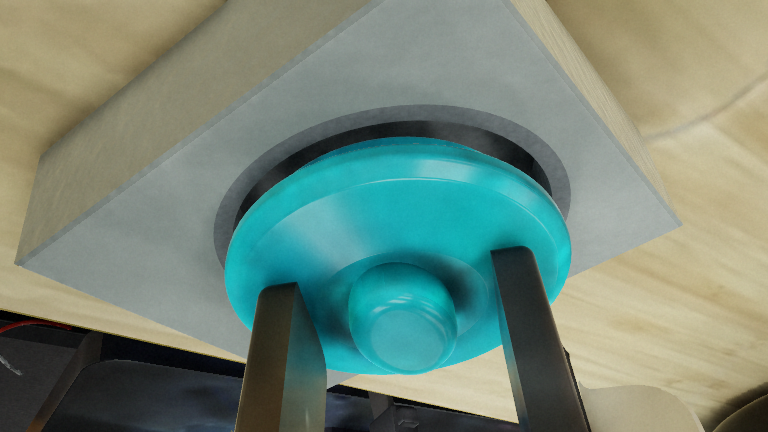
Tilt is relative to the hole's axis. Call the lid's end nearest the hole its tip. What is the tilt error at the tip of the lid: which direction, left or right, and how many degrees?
Right, 2°
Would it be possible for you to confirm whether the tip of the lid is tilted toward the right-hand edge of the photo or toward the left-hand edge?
It is tilted toward the right-hand edge.
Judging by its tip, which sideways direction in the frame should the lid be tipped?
Left
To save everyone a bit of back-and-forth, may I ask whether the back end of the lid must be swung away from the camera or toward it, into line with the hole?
Away
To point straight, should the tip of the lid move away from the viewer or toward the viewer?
toward
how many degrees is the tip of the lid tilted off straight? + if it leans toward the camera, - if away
-5°
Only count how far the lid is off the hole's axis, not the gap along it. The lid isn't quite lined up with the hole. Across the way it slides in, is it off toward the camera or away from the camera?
toward
